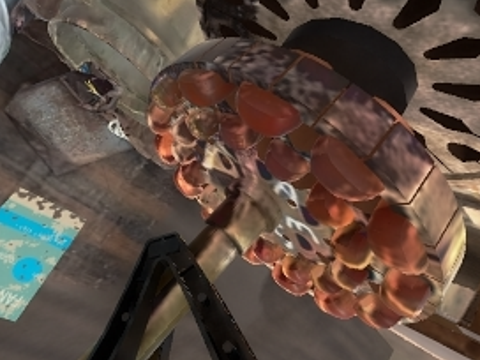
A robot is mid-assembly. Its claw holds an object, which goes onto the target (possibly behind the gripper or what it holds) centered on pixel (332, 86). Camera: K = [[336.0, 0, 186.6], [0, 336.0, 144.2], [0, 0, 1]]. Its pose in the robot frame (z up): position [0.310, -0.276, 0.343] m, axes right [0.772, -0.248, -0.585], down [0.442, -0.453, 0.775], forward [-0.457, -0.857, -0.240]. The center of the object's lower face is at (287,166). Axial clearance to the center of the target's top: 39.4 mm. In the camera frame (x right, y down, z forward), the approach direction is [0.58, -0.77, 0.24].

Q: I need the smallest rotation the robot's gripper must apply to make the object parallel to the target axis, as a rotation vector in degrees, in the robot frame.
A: [12, 5, 0]

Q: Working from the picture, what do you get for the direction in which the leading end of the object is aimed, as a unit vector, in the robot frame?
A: [0.09, -0.20, -0.97]
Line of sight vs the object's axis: 60 degrees
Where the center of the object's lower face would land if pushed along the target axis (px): (330,100)
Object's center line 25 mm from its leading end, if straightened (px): (257,212)
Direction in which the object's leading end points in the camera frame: [0.69, -0.62, 0.36]
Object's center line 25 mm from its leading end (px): (252,205)

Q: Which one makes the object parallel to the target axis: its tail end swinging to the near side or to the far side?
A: Far side

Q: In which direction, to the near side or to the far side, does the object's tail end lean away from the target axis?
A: Near side

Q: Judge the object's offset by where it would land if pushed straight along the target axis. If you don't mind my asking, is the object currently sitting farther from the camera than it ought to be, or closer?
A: farther
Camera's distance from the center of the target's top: 16.6 cm

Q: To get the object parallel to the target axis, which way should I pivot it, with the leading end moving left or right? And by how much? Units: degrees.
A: 8 degrees left

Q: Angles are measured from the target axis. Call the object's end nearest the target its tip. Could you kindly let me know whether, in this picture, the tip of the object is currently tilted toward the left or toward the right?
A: The tip is tilted toward the right.
